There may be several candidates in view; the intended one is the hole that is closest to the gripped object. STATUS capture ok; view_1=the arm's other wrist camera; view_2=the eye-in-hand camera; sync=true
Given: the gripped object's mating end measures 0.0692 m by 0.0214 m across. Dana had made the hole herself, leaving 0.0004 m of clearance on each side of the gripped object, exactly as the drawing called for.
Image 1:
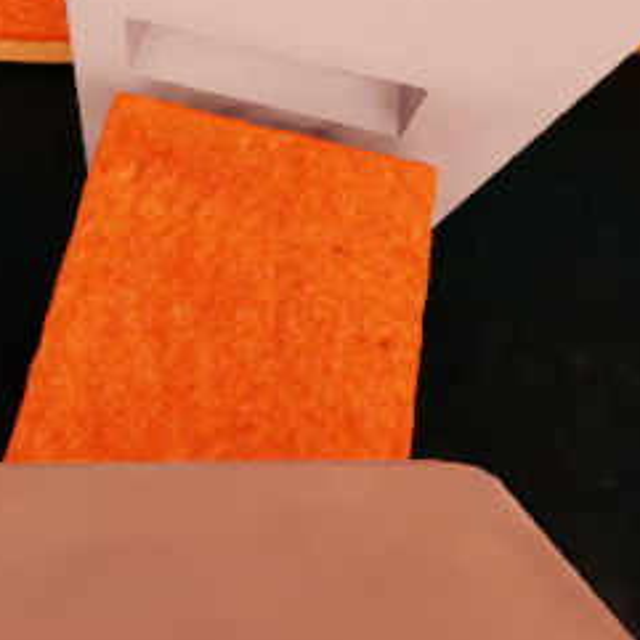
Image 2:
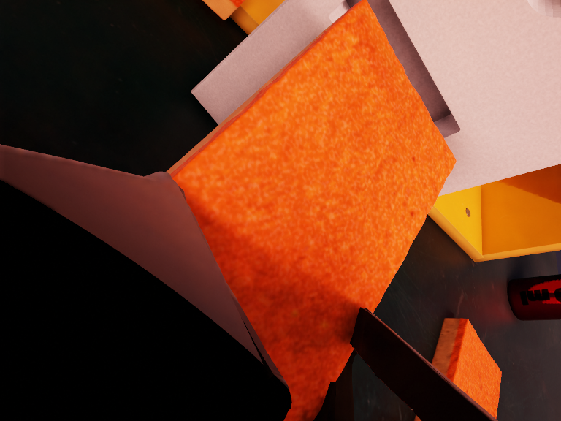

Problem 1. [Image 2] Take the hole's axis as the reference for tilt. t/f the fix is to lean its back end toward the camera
true
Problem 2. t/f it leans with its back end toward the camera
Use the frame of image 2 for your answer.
false
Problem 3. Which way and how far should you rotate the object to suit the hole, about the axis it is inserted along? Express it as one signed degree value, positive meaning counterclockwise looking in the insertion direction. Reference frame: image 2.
+2°
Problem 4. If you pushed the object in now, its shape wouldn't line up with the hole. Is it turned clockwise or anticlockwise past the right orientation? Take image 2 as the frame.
It's turned clockwise past it.
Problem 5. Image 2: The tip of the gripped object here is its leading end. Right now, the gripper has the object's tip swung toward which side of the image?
Right
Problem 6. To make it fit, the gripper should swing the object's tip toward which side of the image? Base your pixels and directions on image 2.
Left
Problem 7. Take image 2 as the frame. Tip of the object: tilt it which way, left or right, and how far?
7° to the left
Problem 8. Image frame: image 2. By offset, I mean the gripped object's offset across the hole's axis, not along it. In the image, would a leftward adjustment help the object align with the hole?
Yes
